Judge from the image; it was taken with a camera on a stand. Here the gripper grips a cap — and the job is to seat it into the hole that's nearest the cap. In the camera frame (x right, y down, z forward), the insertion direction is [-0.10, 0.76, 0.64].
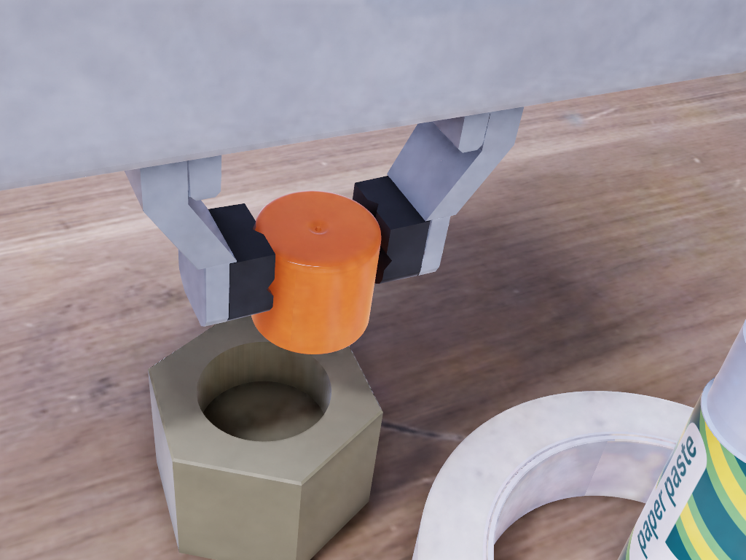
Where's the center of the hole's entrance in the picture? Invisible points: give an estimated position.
[264, 388]
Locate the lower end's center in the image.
[310, 311]
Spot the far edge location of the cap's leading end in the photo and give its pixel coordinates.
[311, 271]
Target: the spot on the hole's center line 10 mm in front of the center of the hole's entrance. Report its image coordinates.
[265, 359]
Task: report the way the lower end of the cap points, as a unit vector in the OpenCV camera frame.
[-0.12, 0.74, 0.66]
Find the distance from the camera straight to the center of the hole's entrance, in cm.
21.3 cm
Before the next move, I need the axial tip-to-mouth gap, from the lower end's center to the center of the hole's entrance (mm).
25.4 mm
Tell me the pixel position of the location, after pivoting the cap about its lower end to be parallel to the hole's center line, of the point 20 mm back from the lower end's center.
[315, 240]
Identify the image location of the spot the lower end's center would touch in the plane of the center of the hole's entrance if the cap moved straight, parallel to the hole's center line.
[304, 388]
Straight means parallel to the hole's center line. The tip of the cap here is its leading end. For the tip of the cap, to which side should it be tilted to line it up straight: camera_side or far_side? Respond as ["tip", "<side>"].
["tip", "camera_side"]
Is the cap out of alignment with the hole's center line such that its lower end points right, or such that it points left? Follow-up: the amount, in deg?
left, 1°
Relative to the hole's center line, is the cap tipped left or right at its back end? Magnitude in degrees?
right, 1°
